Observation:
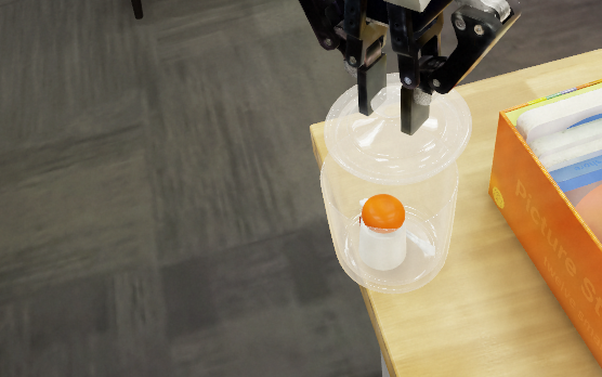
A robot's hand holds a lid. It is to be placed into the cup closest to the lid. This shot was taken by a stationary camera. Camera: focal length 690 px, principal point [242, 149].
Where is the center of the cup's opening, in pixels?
[388, 173]

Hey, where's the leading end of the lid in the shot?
[397, 135]

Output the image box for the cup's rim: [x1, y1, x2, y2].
[322, 125, 456, 227]

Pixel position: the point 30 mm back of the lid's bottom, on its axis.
[393, 104]

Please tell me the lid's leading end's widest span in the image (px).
130 px

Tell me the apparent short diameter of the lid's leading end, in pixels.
97 px

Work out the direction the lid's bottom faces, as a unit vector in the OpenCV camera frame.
[0.24, 0.63, 0.74]

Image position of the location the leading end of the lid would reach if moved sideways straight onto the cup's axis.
[387, 158]

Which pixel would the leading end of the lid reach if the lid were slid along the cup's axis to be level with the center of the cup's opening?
[397, 150]

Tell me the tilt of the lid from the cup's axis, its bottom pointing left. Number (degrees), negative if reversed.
-4

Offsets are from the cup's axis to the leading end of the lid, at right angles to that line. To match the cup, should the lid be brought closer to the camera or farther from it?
Closer

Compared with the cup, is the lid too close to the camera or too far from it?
Too far

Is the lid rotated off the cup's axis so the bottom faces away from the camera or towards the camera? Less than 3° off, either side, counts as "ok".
ok

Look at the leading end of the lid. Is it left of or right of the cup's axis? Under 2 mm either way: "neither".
Right

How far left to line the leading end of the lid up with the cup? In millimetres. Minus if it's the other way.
6.5

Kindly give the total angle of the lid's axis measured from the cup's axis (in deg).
4°
